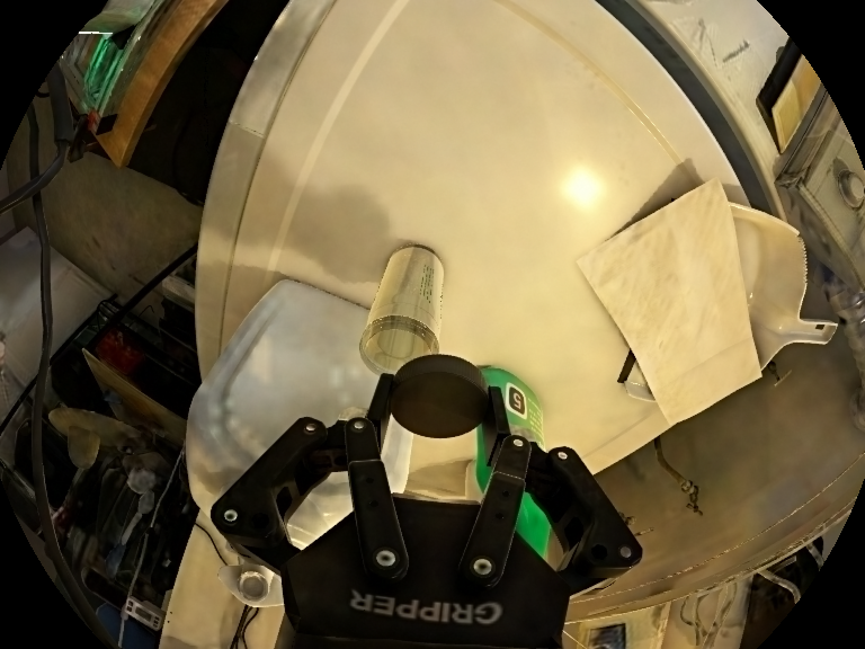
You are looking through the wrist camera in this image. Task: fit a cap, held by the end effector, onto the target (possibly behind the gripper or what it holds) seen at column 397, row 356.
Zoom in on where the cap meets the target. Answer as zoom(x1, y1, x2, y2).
zoom(290, 270, 540, 520)
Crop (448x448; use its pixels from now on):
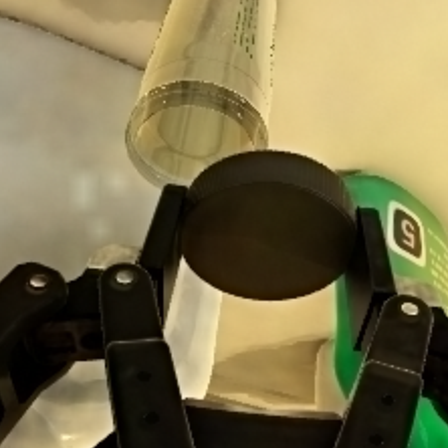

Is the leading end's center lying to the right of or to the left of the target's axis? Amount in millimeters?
25.0 mm right

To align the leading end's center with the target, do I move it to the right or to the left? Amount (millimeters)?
25.0 mm left

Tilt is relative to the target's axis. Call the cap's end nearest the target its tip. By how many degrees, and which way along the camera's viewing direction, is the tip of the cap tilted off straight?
6° away from the camera

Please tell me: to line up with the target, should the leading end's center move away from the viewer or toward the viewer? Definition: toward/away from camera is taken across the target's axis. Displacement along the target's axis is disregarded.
toward

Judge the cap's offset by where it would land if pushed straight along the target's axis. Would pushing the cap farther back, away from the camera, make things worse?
Yes

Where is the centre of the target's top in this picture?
(194, 154)

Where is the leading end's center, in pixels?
(268, 216)

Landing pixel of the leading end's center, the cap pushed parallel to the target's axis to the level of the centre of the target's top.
(271, 170)
